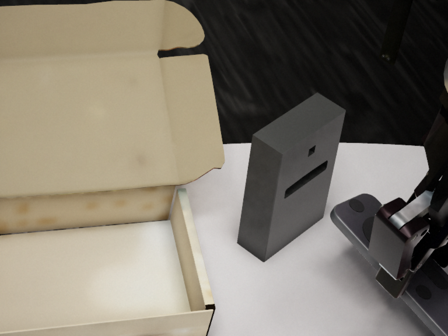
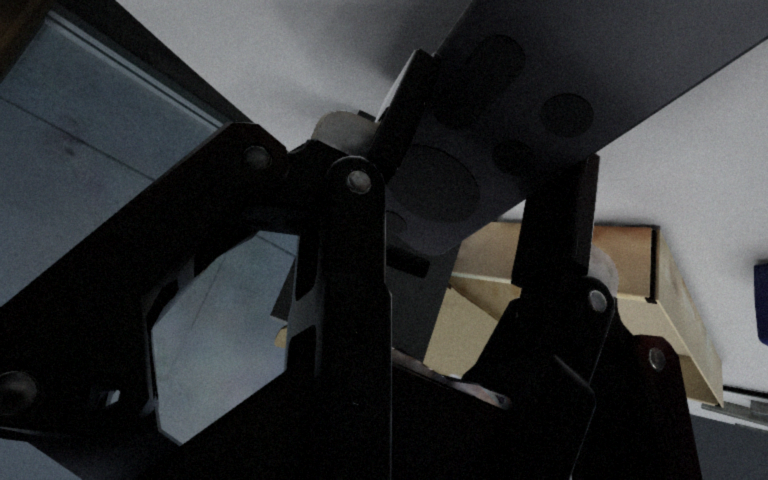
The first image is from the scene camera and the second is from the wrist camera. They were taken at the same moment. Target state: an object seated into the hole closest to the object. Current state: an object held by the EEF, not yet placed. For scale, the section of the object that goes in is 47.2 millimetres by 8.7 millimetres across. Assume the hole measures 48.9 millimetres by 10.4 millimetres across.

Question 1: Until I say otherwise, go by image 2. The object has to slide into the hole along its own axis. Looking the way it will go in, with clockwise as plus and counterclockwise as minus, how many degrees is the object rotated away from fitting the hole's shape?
+11°
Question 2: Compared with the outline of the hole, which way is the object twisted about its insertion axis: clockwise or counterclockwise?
It's twisted clockwise.
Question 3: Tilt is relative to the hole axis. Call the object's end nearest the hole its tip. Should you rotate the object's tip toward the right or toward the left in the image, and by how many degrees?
Toward the right, 10°
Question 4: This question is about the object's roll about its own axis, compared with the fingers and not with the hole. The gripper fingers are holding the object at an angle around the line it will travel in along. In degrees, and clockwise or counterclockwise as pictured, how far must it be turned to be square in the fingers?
11 degrees, counterclockwise
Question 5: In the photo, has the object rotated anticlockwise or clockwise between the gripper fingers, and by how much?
It has rotated 11° clockwise between the fingers.
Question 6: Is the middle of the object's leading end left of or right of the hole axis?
Left
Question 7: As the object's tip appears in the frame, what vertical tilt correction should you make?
Tip tilted up
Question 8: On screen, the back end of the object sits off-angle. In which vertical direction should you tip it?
Down
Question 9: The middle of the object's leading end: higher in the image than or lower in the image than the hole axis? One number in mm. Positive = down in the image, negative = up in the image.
-5
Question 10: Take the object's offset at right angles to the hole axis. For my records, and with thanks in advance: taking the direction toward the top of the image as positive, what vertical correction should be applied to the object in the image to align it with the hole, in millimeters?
-5 mm
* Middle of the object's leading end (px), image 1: (346, 201)
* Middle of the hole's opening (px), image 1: (306, 178)
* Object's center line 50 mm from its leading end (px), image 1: (393, 252)
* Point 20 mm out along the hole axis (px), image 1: (327, 193)
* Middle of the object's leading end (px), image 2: (389, 222)
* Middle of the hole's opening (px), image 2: (381, 251)
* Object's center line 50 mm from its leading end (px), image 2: (455, 157)
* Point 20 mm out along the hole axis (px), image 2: (392, 242)
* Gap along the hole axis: 34 mm
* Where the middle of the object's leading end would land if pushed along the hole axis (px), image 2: (371, 240)
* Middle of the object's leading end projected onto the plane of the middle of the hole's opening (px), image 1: (311, 178)
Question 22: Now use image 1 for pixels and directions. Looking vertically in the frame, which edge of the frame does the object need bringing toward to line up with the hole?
The bottom edge
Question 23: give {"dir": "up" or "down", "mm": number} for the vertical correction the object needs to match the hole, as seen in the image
{"dir": "down", "mm": 3}
